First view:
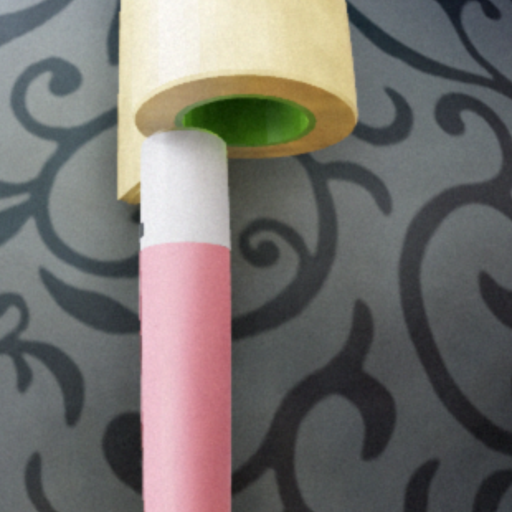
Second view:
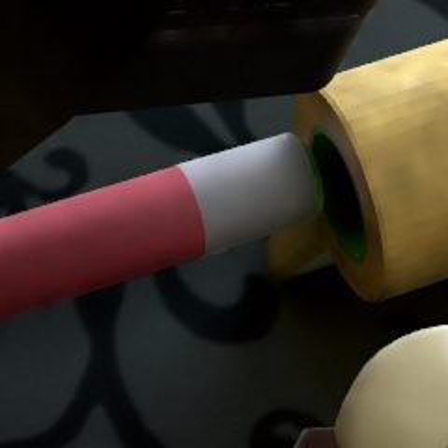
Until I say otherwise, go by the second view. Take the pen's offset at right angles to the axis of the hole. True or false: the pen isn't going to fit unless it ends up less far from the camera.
True
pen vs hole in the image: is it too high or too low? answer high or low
high
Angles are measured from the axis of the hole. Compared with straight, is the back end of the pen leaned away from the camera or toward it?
Toward the camera
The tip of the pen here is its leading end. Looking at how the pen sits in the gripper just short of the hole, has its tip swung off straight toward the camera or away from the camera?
Its tip has swung 2° away from the camera.
